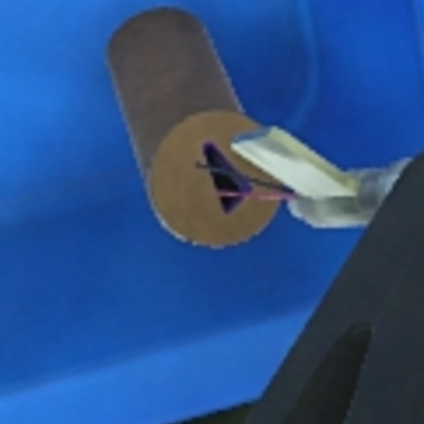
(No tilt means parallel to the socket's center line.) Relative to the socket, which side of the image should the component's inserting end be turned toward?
Right
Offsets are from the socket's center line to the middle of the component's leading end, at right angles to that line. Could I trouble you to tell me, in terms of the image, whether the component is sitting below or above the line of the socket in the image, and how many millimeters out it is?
Below, 1.0 mm
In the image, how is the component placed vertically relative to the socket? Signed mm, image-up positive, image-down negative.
-1.0 mm
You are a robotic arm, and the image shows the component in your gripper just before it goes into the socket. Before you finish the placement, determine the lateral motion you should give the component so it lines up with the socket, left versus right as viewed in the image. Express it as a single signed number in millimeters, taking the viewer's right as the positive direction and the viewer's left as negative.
+2.8 mm
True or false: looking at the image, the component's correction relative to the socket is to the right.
True
